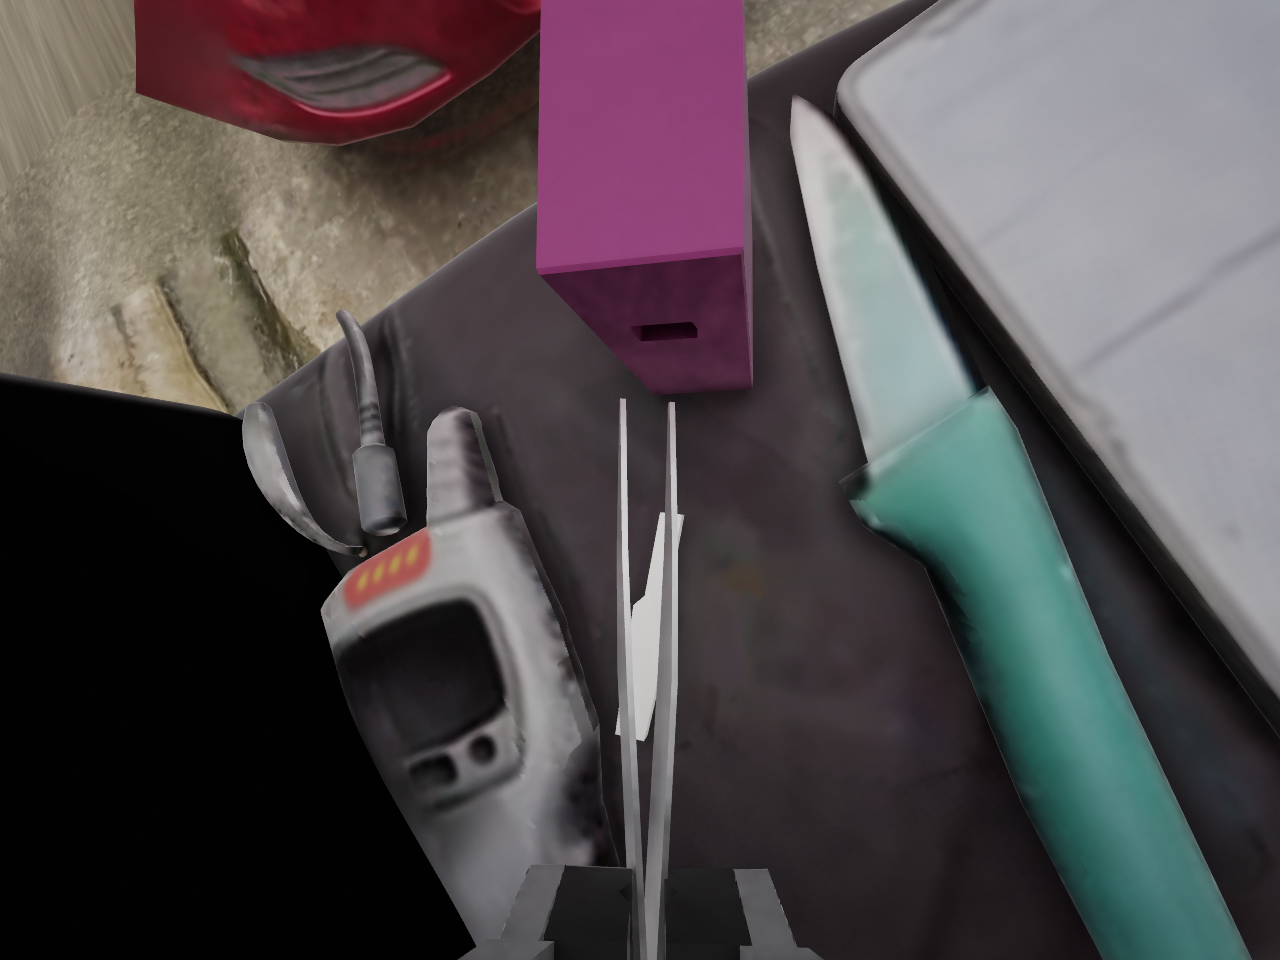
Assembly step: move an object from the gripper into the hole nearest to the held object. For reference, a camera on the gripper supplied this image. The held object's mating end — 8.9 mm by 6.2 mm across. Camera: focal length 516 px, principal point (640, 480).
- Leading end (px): (647, 401)
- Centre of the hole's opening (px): (665, 332)
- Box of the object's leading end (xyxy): [619, 398, 675, 404]
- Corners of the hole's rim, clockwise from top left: (628, 326), (694, 321), (700, 337), (639, 341)
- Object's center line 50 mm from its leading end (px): (646, 733)
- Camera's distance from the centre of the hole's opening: 8.5 cm
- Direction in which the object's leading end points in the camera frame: [0.00, -0.99, 0.16]
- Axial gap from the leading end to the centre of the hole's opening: 11 mm
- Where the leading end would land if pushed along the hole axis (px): (647, 336)
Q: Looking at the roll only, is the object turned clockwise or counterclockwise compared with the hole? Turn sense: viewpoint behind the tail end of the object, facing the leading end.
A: Clockwise
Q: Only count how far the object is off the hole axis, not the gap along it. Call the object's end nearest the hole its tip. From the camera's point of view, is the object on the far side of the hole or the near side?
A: The far side
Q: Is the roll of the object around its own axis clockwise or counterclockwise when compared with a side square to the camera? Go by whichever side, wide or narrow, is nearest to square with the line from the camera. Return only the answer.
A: Clockwise
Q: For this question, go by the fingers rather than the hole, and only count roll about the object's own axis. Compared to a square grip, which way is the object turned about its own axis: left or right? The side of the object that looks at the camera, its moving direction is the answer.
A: Right
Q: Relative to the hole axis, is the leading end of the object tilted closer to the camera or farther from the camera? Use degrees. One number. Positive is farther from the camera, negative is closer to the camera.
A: 6
